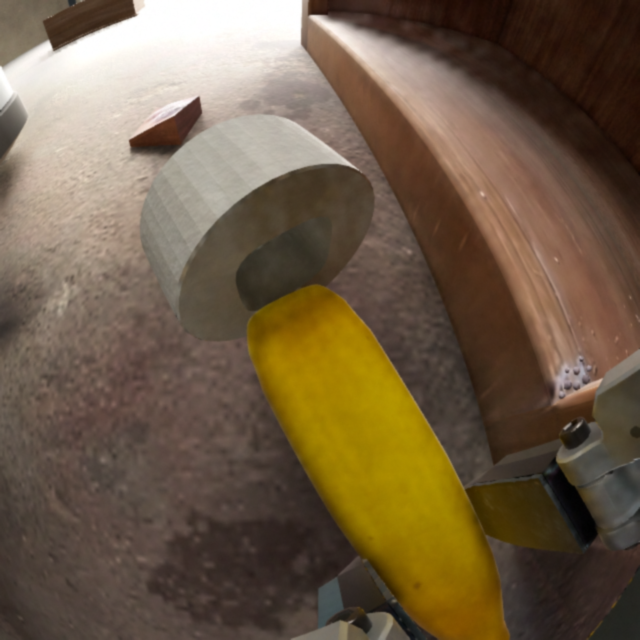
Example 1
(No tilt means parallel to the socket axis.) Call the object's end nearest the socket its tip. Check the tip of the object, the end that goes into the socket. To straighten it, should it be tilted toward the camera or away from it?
Away from it

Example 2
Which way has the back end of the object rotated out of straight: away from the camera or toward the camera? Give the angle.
Away from the camera, 5°

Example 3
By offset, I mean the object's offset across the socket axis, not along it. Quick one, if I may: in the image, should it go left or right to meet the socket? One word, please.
right

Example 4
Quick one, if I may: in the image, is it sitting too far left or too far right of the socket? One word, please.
left

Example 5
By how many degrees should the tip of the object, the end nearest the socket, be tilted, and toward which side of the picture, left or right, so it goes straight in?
8° to the left
